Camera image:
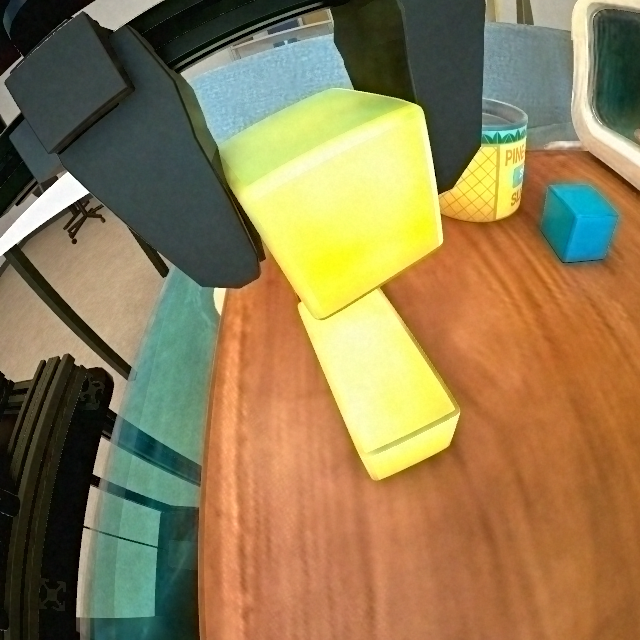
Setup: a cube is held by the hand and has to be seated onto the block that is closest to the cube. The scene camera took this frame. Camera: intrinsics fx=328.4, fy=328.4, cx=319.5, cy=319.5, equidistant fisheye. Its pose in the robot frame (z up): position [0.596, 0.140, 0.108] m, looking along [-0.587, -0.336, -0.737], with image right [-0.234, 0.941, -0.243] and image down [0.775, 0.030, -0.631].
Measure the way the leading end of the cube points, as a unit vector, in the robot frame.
[-0.09, 0.08, -0.99]
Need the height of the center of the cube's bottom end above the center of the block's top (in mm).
36
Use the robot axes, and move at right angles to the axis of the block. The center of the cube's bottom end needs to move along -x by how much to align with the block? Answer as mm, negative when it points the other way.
-1
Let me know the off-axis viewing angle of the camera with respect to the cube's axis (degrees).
50
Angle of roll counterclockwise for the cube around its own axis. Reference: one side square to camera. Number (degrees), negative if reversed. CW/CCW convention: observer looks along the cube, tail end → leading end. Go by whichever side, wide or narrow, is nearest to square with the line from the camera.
16
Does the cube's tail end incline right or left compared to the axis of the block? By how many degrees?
6° left
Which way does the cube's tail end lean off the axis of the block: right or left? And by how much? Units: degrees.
6° left
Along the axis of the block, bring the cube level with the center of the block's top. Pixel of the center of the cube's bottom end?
(371, 345)
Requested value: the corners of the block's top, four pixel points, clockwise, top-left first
(294, 301), (368, 270), (464, 411), (361, 461)
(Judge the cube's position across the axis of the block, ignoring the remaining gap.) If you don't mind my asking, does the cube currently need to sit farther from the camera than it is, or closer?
closer
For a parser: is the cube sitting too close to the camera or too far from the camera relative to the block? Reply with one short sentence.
It is too far from the camera.
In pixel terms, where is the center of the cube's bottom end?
(349, 246)
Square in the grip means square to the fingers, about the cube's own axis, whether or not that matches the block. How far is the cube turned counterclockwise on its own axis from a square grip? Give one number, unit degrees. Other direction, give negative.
7
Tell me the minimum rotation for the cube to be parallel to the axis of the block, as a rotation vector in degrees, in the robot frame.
[-5, -5, 0]
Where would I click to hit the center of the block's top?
(367, 348)
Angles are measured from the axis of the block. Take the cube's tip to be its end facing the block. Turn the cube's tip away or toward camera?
toward
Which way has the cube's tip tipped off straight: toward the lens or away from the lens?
Away from the lens, by 3°.
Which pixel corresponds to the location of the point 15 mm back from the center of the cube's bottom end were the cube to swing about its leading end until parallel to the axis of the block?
(334, 185)
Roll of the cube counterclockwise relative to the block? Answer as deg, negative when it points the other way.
6
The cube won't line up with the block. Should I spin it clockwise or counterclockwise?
Spin it 6° clockwise.
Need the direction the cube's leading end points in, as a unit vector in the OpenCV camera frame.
[0.34, 0.56, 0.75]
